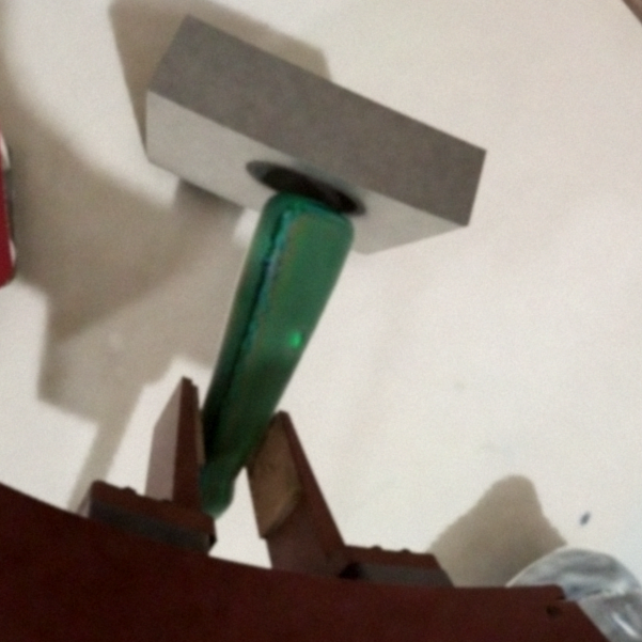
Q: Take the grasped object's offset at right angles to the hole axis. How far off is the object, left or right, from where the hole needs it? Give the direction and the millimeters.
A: 4.5 mm right
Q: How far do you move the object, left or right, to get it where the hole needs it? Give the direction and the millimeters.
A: 4.5 mm left
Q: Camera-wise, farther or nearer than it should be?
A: Farther
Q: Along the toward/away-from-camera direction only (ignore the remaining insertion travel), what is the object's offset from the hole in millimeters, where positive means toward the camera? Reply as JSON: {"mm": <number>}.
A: {"mm": -7.8}
